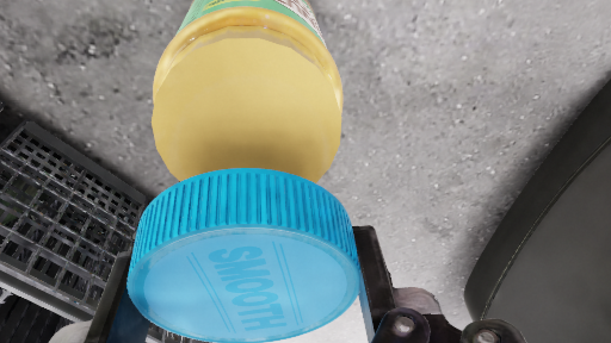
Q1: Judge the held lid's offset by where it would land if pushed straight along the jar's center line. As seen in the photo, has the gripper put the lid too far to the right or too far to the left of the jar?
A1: It has put it too far to the right.
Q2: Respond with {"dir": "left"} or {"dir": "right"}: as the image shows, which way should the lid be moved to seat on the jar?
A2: {"dir": "left"}
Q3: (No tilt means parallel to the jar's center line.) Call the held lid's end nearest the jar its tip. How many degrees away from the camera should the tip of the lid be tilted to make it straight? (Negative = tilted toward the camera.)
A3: 13.4°
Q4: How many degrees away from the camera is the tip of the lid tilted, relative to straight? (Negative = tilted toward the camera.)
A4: -13.4°
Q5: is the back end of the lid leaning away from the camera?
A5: yes
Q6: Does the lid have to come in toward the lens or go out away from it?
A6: in
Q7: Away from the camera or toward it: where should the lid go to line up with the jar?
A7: Toward it
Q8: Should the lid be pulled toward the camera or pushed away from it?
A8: pulled
